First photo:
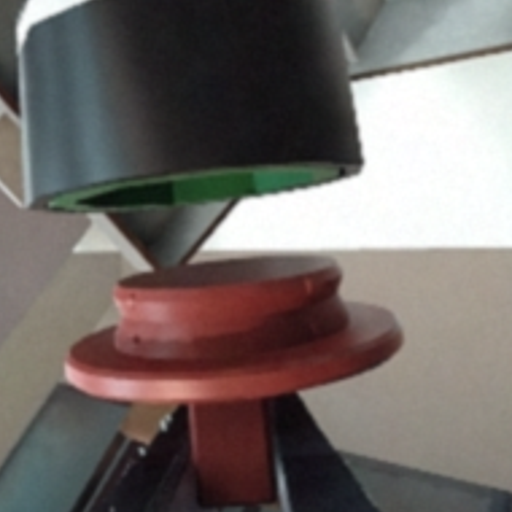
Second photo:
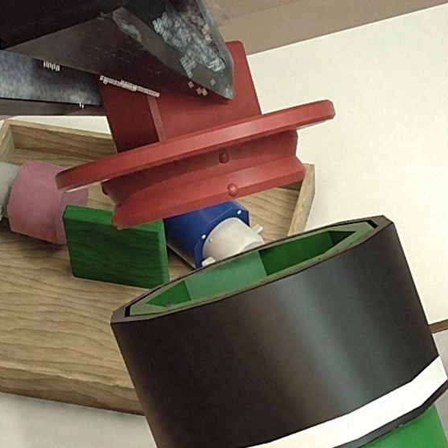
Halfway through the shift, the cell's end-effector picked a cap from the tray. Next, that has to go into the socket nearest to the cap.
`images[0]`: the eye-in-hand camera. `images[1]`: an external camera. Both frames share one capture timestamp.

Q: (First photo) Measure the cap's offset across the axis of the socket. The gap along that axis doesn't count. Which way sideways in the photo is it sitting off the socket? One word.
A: right
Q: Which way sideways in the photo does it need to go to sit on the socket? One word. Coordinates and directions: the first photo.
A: left
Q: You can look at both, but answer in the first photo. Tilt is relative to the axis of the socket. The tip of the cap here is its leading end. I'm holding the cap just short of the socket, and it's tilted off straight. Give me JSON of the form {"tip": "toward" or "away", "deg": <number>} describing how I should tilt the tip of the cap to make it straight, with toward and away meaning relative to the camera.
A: {"tip": "away", "deg": 6}
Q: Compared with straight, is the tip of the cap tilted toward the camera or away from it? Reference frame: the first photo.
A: The tip is tilted 6° toward the camera.
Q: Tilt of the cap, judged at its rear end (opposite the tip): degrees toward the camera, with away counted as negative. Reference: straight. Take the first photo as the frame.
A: -6°
